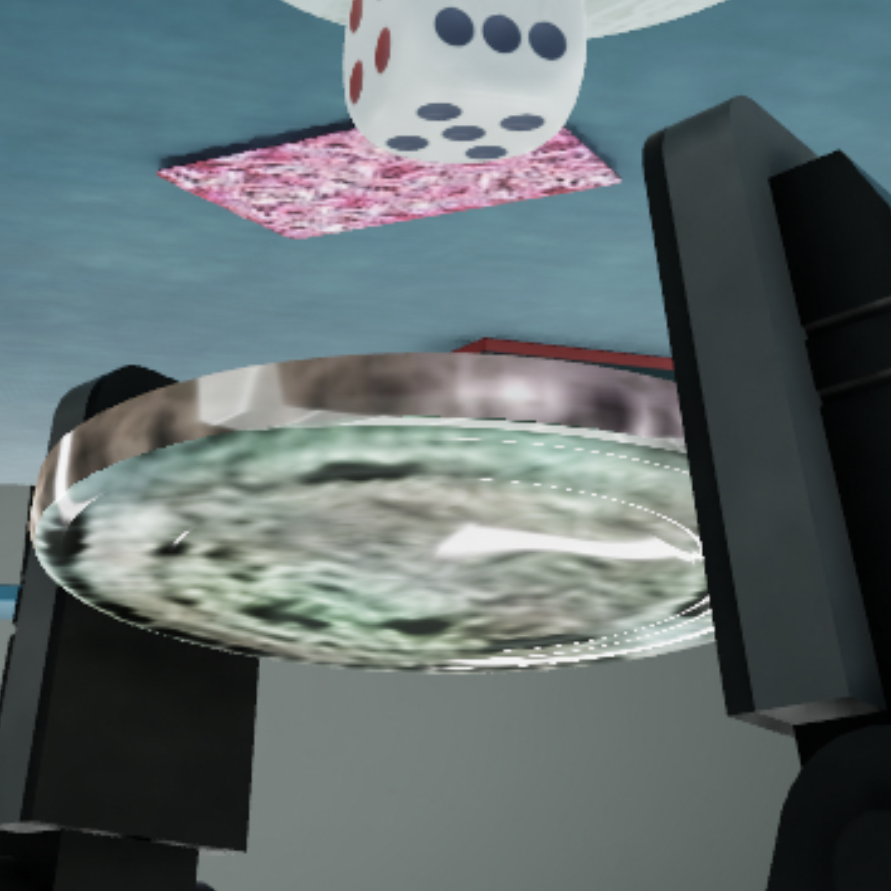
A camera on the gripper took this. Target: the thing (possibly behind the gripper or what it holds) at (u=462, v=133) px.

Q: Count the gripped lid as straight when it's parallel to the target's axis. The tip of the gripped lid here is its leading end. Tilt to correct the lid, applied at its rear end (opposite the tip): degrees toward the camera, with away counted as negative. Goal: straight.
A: -14°
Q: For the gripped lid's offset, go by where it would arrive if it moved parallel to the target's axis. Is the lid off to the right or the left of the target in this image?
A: The left
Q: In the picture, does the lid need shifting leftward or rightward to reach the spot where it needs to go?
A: It needs shifting rightward.
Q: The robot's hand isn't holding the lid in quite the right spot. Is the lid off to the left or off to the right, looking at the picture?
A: It's off to the left.
